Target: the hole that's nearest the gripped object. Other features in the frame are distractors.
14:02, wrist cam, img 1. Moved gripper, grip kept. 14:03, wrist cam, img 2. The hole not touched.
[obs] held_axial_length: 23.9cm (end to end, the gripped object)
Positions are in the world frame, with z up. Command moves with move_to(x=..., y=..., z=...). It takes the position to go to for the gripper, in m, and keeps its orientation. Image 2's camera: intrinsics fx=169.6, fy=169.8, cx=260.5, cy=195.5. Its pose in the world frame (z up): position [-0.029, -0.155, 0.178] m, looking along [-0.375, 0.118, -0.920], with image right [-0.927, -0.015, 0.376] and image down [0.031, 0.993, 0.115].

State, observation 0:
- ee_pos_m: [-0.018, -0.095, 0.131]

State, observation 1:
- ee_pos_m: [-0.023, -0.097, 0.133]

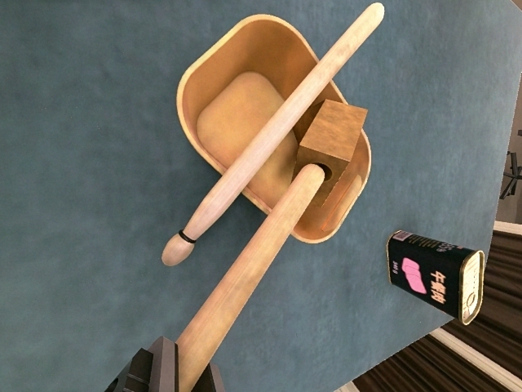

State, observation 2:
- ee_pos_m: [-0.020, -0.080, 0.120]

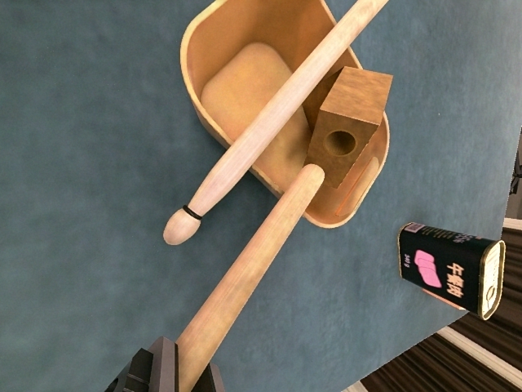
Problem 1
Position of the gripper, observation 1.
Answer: [-0.023, -0.097, 0.133]

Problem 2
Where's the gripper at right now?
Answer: [-0.020, -0.080, 0.120]
